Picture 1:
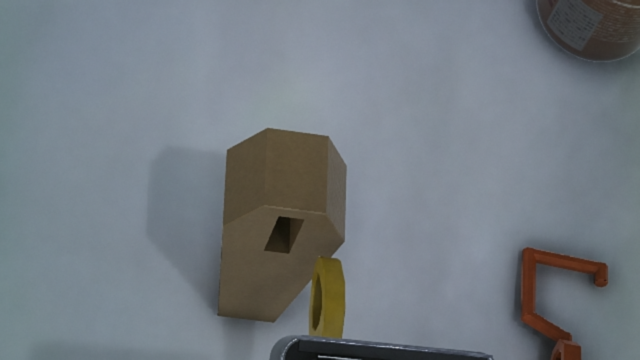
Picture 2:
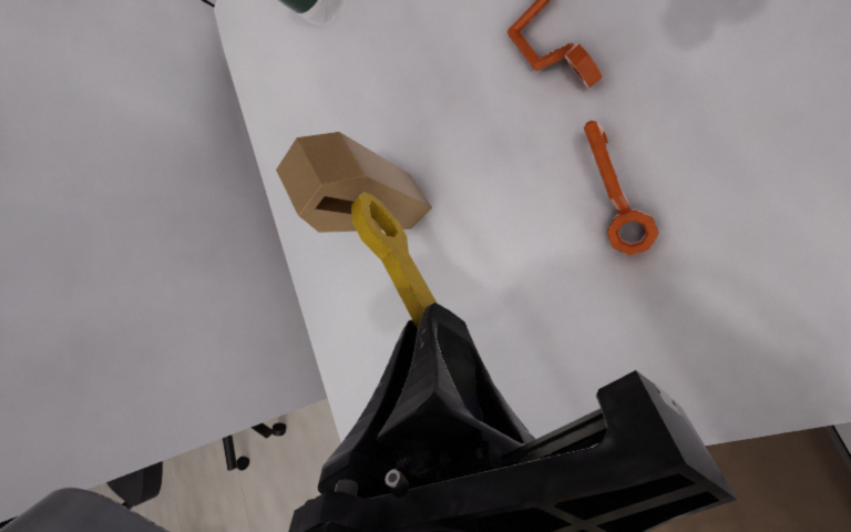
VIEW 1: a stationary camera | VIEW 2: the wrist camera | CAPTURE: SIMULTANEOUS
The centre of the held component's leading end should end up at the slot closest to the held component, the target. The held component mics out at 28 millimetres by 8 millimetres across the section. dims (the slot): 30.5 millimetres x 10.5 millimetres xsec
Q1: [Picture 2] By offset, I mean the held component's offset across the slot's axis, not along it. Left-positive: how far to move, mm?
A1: 13.3 mm
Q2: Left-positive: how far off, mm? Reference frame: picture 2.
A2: -13.3 mm
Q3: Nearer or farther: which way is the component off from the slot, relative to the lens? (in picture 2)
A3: Nearer
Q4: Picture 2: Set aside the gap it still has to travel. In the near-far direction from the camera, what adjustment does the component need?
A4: Move it farther from the camera.
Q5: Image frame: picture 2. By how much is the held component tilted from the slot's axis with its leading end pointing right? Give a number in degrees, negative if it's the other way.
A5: 1.2
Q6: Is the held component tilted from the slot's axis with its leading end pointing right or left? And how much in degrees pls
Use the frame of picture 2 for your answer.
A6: Right, 1.2°
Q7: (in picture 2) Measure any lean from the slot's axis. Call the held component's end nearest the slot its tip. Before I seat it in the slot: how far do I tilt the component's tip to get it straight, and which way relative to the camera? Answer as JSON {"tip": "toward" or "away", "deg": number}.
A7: {"tip": "toward", "deg": 3.4}
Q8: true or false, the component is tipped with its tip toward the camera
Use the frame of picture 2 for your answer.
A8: false
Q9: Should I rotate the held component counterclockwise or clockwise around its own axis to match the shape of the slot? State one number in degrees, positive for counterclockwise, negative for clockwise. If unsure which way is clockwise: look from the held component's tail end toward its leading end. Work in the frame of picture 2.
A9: 1.4
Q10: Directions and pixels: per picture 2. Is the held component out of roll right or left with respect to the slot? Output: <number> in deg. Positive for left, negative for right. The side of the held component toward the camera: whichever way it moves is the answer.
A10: -1.4
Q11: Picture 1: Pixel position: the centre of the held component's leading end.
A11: (326, 260)
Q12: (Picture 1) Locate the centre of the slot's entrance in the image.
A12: (283, 235)
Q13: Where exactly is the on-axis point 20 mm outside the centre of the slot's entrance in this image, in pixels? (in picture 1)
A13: (282, 279)
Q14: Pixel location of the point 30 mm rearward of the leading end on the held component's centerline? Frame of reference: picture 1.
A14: (326, 326)
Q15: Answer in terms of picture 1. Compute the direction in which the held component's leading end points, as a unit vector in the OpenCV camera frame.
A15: [0.00, -0.84, 0.54]
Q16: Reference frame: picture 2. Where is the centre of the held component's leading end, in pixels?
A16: (363, 198)
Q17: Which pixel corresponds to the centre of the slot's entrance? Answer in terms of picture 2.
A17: (340, 206)
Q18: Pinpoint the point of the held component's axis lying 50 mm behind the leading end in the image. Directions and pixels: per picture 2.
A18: (403, 270)
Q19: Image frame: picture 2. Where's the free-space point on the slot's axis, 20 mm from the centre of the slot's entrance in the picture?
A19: (355, 232)
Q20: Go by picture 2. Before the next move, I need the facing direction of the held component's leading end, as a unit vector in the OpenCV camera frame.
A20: [-0.46, -0.80, 0.39]
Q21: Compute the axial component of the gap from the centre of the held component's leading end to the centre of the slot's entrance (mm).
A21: 9.8 mm
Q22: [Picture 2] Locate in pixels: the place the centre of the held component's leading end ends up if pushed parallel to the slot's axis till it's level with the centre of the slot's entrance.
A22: (355, 184)
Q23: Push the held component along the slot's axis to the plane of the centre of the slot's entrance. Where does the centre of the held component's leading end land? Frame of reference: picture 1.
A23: (327, 239)
